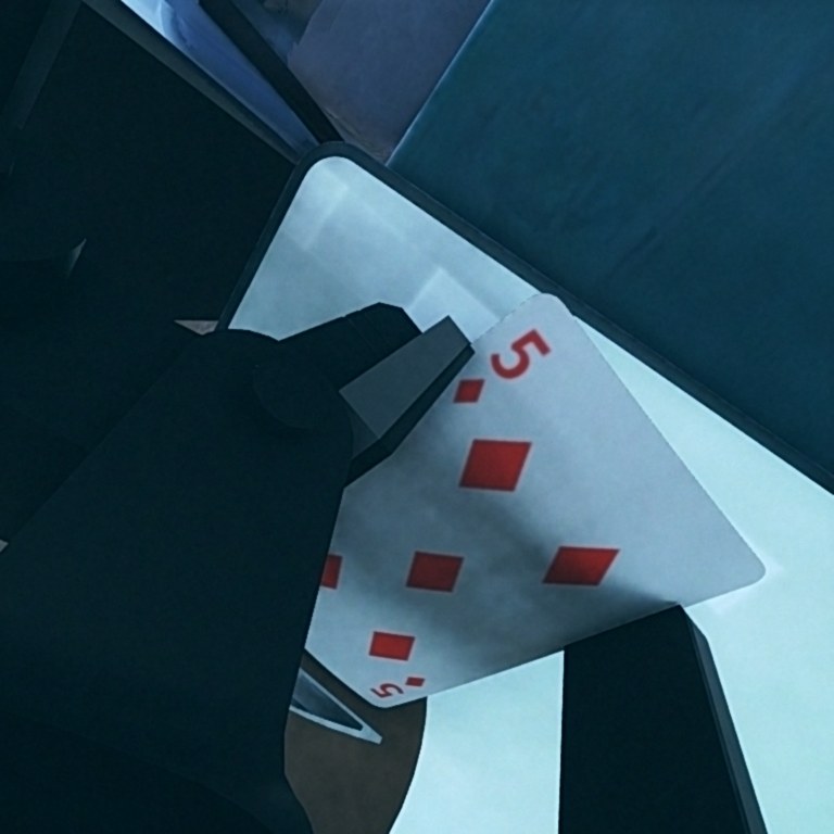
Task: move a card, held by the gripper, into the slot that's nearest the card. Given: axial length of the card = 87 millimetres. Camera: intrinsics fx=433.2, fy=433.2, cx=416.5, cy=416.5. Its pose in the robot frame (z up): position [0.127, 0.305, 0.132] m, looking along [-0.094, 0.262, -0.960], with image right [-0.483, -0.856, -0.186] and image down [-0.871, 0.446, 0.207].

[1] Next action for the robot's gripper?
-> Swing the card's tail end 16° to the left and 3° toward the bottom of the picture, pivoting on its leading end. Move the card 6 mm to the left and 5 mm toward the bottom of the picture. Then slide it straight in.

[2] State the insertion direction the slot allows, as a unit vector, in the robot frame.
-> [-0.36, 0.85, -0.38]

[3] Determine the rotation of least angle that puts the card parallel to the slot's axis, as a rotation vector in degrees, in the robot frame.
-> [-11, 1, 12]

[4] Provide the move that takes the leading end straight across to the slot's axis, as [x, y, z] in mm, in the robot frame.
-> [2.2, 3.8, 6.4]

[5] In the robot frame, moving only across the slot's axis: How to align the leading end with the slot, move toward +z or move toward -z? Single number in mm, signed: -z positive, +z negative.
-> -6
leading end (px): (298, 632)
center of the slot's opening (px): (256, 660)
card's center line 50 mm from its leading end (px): (463, 549)
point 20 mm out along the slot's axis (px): (281, 634)
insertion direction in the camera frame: [-0.49, 0.61, 0.62]
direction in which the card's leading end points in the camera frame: [-0.71, 0.53, 0.47]
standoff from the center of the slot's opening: 9 mm
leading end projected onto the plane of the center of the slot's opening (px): (287, 643)
